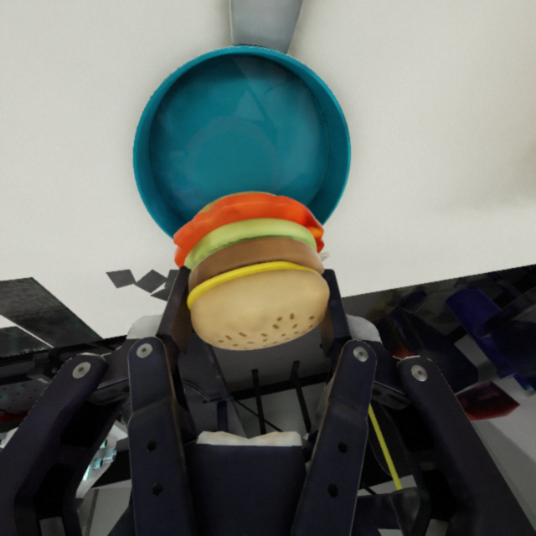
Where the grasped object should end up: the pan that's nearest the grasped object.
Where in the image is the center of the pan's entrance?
[250, 189]

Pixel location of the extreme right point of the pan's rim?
[347, 167]

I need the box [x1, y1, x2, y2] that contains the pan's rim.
[137, 52, 347, 260]

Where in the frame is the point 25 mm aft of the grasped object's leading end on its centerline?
[252, 266]

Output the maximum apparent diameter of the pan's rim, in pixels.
212

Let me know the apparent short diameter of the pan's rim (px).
205

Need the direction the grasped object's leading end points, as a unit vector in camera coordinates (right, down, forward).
[-0.20, -0.87, 0.45]

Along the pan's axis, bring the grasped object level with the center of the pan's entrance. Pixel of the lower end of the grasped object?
[242, 217]

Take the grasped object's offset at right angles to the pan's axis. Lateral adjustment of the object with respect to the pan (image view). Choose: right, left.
Right

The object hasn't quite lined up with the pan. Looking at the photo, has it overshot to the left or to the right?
It has overshot to the left.

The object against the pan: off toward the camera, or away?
away

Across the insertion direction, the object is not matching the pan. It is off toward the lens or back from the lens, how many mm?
Back from the lens, 16.8 mm.

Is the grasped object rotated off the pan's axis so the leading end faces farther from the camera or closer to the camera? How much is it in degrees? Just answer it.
14 degrees closer
